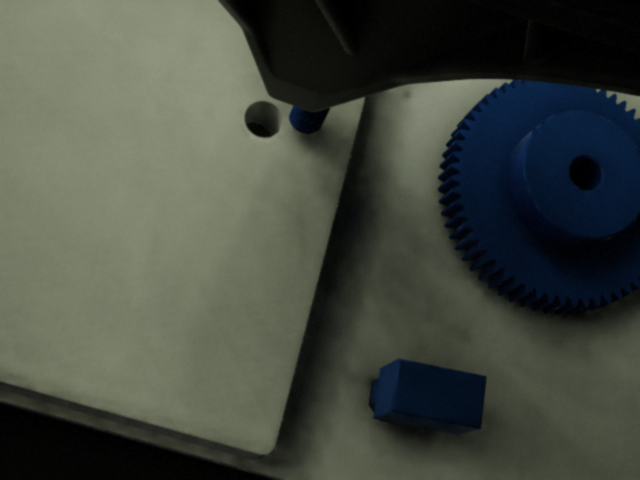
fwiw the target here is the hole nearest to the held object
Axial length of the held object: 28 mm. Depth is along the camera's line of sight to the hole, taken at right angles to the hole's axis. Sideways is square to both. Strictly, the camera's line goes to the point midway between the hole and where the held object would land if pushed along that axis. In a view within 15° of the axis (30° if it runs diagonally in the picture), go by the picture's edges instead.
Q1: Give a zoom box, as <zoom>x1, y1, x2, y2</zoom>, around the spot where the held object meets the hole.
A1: <zoom>220, 40, 400, 220</zoom>
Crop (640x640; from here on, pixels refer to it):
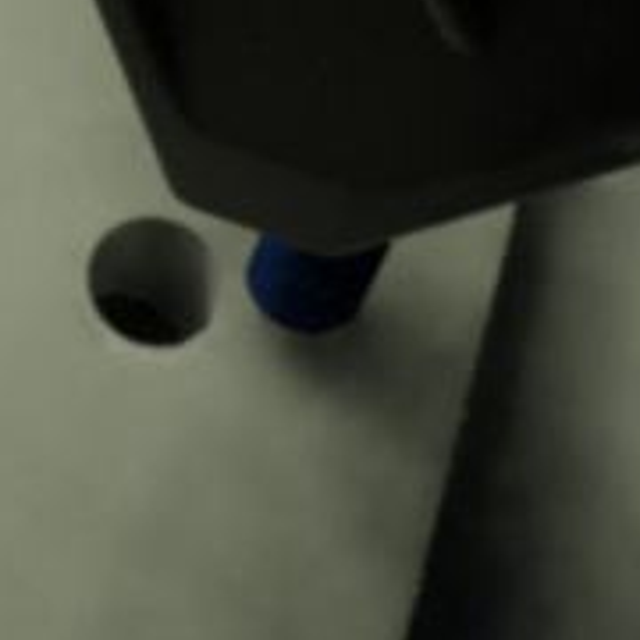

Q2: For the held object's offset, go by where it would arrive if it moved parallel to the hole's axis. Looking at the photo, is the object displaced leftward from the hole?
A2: No

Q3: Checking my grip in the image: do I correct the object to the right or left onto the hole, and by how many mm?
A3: Left, 9 mm

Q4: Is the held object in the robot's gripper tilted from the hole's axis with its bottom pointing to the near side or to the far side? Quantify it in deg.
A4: Near side, 7°

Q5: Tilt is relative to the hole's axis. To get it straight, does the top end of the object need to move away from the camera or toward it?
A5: Toward

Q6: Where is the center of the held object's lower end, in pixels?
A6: (305, 281)

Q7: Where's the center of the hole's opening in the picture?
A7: (156, 281)

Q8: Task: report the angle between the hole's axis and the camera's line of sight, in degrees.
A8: 24°

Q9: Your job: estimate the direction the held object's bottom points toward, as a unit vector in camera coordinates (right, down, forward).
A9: [-0.24, 0.38, 0.90]

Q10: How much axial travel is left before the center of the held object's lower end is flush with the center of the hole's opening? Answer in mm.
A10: 3 mm

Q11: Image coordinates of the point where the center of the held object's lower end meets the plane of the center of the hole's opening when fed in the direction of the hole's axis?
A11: (296, 296)

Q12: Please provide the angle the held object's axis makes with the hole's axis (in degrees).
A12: 7°
